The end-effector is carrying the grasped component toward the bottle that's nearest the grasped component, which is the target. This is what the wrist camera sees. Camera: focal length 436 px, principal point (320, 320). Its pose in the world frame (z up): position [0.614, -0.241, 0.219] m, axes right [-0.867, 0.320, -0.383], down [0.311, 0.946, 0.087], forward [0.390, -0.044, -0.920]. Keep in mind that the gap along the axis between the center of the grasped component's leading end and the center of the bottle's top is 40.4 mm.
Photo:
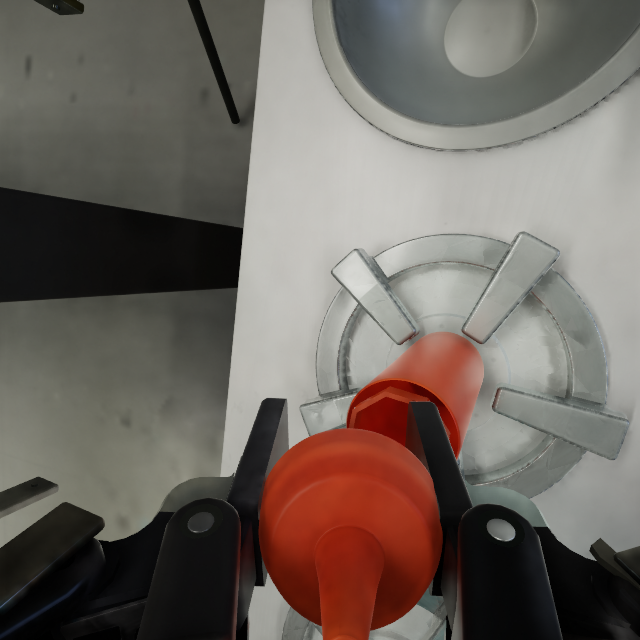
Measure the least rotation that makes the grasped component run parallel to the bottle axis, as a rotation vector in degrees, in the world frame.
[5, 19, 0]
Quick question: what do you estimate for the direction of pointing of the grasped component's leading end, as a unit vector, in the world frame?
[0.33, -0.08, -0.94]
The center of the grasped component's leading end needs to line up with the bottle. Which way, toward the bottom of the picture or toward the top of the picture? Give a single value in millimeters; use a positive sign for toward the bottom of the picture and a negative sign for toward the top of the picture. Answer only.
0
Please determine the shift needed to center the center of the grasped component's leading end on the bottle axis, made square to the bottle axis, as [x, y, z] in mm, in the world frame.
[0.4, -0.3, 0.0]
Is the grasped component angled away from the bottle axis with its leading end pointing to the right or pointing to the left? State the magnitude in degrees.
left, 20°
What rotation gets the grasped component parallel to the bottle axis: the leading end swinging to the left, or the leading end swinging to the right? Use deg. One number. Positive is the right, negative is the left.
20
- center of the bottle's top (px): (393, 442)
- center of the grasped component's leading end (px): (349, 515)
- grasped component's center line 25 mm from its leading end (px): (353, 607)
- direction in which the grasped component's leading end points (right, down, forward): [0.05, -0.06, 1.00]
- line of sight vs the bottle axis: 24°
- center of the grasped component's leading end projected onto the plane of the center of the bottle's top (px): (395, 443)
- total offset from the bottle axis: 1 mm
